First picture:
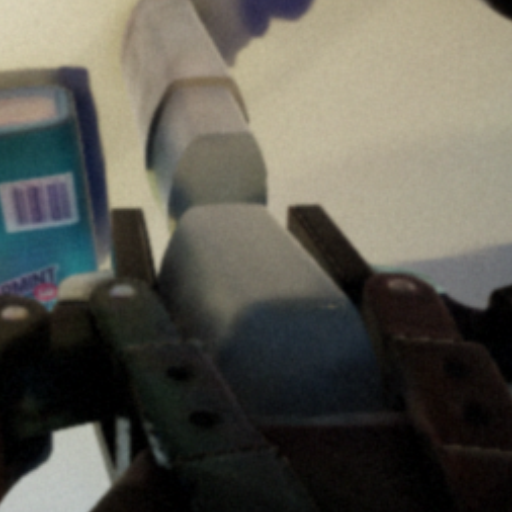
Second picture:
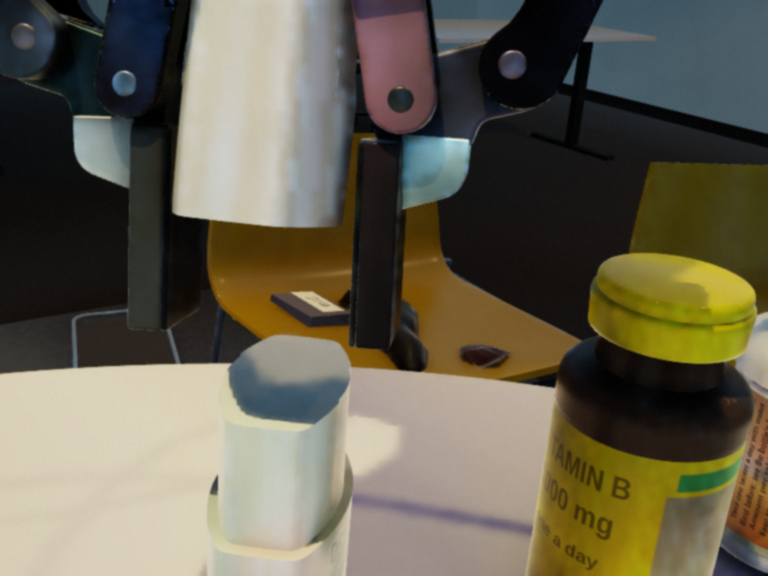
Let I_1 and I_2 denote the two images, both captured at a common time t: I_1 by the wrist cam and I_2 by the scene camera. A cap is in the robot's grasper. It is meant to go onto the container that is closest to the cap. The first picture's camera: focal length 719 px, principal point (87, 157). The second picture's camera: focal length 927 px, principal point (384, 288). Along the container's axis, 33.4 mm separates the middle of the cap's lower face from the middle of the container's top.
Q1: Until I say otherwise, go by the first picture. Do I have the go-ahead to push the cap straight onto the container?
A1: No. Tilt the cap's tail end 6° left and 15° away from the camera, pivoting on its leading end. Move the cap 6 mm right and 1 mm towards the camera. Then guide it straight on.
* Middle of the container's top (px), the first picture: (217, 204)
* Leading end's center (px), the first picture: (223, 308)
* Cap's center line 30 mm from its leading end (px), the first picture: (265, 389)
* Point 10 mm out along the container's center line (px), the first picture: (226, 228)
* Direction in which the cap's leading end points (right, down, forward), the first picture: [-0.05, -0.25, 0.97]
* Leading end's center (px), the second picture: (260, 217)
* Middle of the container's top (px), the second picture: (288, 376)
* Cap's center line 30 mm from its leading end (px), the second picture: (276, 50)
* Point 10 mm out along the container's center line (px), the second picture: (289, 331)
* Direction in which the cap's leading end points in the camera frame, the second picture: [-0.11, 0.99, 0.11]
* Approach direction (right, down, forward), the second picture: [-0.07, 0.92, 0.37]
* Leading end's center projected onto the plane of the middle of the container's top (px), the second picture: (256, 380)
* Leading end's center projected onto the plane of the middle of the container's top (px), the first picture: (194, 215)
